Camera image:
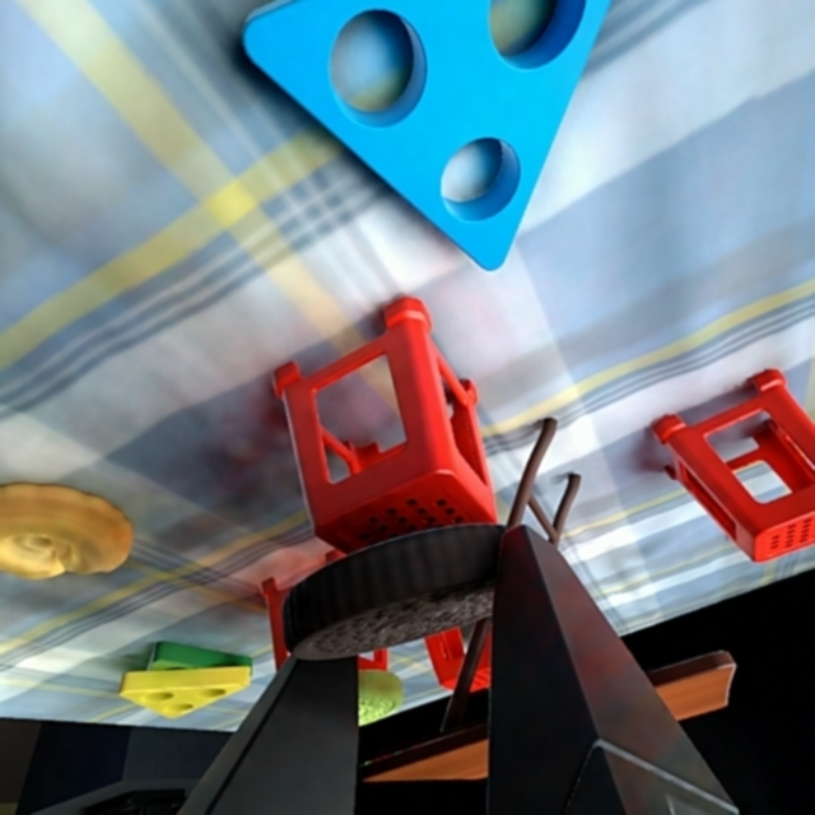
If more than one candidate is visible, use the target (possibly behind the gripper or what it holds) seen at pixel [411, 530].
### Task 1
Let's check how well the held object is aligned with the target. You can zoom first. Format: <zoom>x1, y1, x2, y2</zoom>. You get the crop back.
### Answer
<zoom>170, 350, 600, 780</zoom>
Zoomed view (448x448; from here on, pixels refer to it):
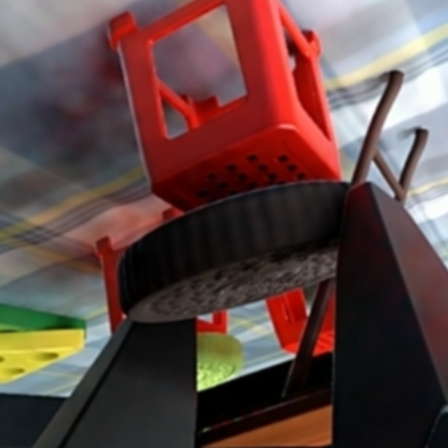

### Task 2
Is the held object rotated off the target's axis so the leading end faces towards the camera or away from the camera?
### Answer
towards

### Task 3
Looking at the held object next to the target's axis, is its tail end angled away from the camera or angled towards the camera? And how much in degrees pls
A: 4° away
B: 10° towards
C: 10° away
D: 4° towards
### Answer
C

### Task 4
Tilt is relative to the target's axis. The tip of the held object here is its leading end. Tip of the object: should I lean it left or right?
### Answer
Right.

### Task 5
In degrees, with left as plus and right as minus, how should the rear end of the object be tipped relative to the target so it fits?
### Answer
+3°

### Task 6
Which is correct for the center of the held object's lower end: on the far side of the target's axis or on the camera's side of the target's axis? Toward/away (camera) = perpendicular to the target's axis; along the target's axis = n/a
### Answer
far side

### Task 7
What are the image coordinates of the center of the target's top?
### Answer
[252, 188]

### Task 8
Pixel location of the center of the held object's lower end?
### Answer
[248, 232]

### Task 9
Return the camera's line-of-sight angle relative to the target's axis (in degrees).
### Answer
62

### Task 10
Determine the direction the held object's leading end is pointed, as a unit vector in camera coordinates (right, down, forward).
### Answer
[-0.25, -0.80, 0.54]

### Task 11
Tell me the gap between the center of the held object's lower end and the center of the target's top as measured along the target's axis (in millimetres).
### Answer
6.8

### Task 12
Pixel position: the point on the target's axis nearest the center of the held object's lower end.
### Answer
[259, 223]

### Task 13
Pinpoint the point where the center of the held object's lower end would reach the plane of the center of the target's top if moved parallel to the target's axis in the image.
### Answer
[241, 197]

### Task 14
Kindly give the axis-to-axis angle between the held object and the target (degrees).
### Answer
10
